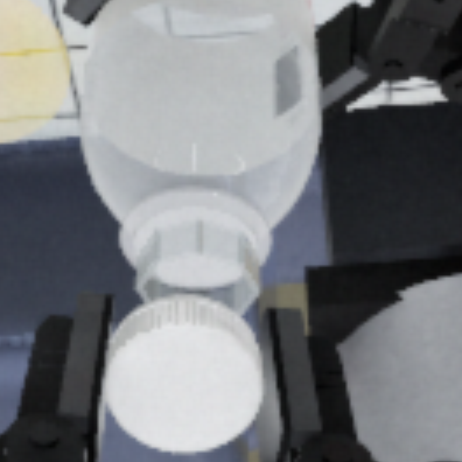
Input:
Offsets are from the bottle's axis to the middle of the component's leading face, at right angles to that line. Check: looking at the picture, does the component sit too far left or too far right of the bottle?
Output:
Too far left
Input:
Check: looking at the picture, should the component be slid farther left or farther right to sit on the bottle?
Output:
Farther right
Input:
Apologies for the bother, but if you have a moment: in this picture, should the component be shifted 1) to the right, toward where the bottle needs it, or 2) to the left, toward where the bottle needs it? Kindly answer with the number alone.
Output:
1
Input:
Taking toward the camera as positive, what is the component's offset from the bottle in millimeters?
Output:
-7 mm
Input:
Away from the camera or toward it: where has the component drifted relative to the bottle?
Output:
Away from it
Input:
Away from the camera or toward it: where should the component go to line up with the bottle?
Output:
Toward it
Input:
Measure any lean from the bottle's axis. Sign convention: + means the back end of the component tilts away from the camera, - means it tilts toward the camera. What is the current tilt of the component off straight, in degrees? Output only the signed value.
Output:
-24
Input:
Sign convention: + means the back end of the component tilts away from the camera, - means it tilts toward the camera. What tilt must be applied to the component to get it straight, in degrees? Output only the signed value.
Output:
+24
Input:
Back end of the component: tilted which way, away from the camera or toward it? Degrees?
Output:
Toward the camera, 24°
